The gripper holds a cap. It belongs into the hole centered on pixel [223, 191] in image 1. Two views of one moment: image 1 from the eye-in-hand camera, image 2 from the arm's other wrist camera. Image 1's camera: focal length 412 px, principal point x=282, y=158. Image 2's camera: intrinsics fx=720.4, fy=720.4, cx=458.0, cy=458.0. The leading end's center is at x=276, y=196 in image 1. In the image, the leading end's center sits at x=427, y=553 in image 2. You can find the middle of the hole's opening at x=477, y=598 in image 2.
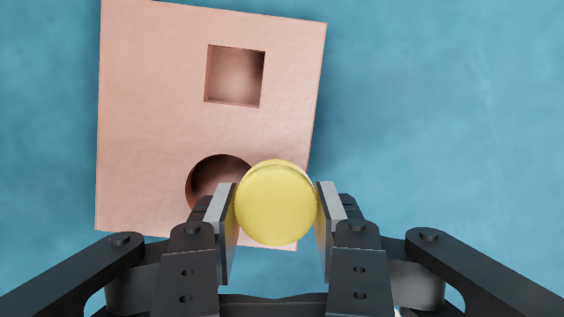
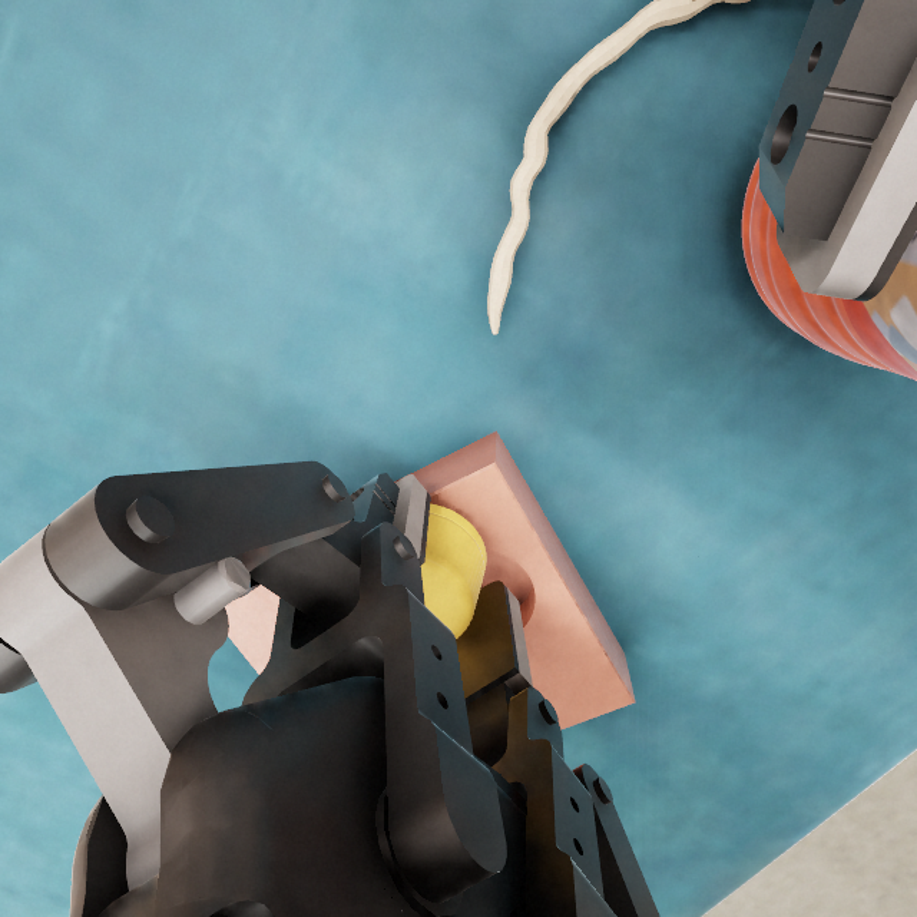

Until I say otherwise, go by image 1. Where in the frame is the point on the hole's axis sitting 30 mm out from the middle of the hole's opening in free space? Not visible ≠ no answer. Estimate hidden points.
x=212, y=215
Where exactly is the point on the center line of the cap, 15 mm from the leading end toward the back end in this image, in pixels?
x=275, y=203
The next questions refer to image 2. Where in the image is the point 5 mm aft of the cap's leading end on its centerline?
x=423, y=565
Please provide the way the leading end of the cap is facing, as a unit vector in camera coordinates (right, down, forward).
[0.17, -0.46, 0.87]
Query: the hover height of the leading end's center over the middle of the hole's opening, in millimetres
7.1 mm
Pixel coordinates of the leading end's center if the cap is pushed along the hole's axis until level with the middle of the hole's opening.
x=430, y=540
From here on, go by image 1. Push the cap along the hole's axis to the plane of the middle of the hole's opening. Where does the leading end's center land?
x=276, y=191
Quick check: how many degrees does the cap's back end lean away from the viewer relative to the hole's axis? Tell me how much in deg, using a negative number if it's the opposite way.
-7.3
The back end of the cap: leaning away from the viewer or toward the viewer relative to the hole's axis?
Toward
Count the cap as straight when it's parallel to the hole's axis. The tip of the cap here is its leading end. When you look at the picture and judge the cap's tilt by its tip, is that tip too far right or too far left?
The tip is too far right.
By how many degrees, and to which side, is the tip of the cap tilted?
1.9° to the right
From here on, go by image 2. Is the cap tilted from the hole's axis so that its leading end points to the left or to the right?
Right
